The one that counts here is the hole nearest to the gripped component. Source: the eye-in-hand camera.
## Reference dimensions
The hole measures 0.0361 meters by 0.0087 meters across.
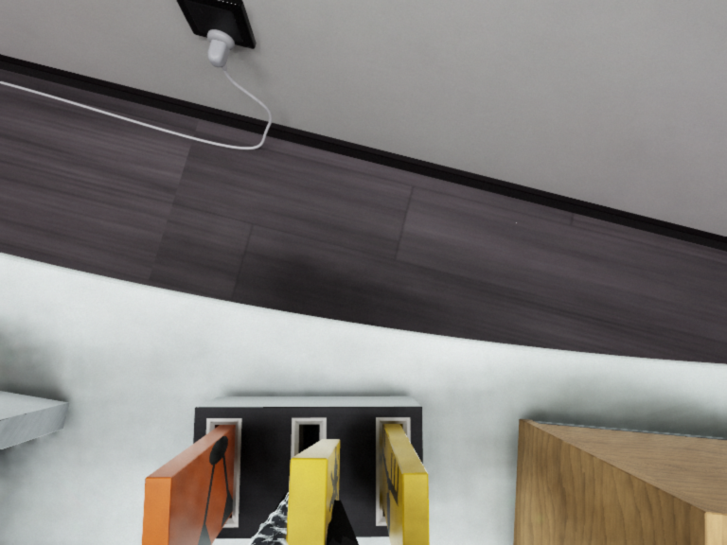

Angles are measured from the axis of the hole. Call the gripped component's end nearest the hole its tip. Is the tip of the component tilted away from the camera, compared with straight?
Yes

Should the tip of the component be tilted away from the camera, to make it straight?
No

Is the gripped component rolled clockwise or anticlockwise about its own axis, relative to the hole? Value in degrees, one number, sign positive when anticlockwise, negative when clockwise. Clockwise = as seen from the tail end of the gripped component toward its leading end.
-1

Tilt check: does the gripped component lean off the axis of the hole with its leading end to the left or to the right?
Right

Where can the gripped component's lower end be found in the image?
(329, 488)

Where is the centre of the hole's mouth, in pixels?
(308, 471)

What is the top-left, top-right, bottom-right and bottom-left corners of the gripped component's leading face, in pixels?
(321, 438), (340, 439), (337, 541), (317, 541)

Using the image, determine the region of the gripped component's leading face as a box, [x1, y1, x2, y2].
[317, 438, 340, 541]

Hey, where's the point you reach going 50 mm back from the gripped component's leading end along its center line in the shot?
(320, 515)

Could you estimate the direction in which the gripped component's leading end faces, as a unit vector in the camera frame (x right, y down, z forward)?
[-0.02, 0.30, 0.95]

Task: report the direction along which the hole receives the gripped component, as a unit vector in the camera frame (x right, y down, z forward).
[-0.03, 0.13, 0.99]

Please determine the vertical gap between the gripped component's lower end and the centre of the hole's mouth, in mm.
17.0 mm

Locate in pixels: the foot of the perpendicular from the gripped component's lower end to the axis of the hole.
(304, 485)

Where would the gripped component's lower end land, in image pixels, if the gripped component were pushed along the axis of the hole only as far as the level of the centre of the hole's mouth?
(331, 474)

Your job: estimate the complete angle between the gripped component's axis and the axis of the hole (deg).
10 degrees
